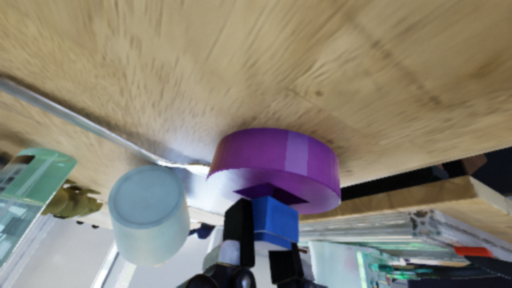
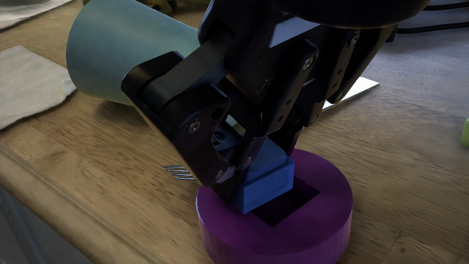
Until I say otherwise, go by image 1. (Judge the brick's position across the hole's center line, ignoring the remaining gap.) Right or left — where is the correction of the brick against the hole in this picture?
Right

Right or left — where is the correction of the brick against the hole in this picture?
Right

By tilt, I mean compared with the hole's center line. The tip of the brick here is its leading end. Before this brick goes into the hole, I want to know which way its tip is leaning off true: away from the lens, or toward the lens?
Away from the lens

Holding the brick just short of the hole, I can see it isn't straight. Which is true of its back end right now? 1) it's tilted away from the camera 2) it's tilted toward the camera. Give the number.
2

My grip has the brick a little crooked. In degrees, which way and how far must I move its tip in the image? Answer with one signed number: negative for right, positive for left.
-3°

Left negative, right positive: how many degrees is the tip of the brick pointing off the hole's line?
-3°

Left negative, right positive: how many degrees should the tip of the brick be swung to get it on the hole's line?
3°

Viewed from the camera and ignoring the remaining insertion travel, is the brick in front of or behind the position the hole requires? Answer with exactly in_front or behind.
behind

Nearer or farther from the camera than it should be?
farther

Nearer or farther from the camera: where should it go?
nearer
